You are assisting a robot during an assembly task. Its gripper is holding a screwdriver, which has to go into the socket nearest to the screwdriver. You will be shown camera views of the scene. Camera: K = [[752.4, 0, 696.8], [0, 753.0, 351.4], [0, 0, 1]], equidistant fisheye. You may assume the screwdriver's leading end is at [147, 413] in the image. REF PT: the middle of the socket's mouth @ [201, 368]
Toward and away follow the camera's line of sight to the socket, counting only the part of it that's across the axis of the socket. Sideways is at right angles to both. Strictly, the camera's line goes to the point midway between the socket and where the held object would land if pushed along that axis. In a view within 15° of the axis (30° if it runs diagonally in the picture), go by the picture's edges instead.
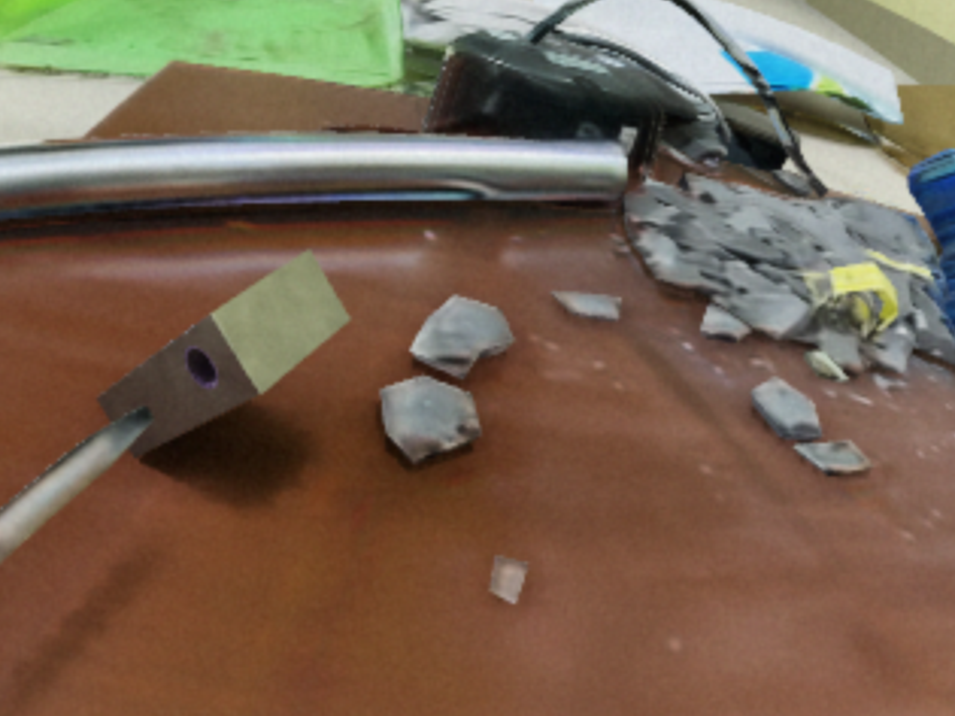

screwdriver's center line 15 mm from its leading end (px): [85, 466]
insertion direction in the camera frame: [0.19, -0.47, 0.86]
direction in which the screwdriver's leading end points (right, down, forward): [0.22, -0.49, 0.84]
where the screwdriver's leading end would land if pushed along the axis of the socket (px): [212, 361]
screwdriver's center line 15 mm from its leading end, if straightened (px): [86, 464]
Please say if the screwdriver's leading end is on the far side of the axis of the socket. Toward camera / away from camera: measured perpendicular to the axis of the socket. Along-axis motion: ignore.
no
